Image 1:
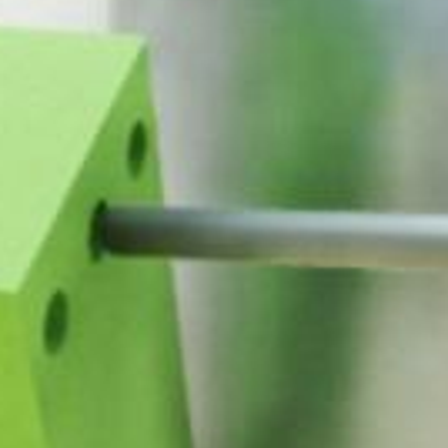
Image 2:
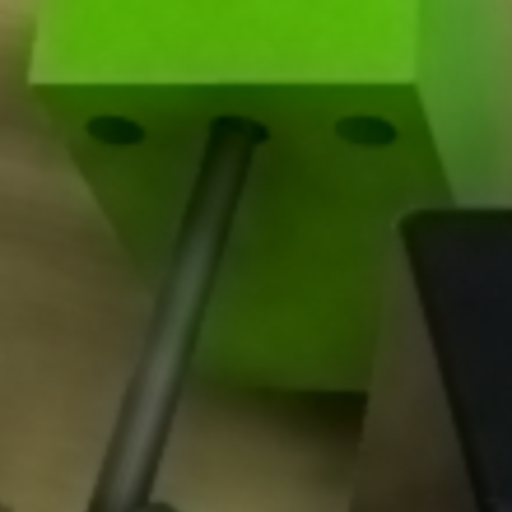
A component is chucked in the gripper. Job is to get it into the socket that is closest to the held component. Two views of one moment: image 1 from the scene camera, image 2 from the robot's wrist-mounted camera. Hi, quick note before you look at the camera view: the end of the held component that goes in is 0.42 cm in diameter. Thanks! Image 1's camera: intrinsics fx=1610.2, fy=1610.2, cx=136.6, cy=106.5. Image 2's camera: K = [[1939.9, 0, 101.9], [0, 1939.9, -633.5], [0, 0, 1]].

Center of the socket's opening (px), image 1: (99, 231)
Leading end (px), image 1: (105, 230)
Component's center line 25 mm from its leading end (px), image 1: (386, 241)
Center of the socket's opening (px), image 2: (238, 130)
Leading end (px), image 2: (233, 136)
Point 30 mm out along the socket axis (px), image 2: (202, 495)
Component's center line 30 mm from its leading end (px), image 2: (131, 459)
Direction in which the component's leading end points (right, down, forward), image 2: [0.32, -0.51, 0.80]
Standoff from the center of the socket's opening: 0.7 mm
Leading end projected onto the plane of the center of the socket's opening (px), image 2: (234, 128)
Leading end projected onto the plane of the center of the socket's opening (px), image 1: (97, 229)

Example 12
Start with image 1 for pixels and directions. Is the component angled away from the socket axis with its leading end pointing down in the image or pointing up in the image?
Down

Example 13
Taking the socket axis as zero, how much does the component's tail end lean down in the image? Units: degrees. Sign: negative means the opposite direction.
-4

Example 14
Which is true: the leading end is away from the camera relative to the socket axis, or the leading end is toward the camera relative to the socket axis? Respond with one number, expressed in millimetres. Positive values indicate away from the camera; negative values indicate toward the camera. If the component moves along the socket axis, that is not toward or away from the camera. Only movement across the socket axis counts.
-0.4

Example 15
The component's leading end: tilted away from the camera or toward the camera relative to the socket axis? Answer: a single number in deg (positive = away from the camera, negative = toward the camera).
13

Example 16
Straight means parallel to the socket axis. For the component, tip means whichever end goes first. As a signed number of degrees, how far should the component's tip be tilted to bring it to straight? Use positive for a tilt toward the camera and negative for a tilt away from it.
+13°

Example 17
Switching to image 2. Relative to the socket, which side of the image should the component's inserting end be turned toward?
Left

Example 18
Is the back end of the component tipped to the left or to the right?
left
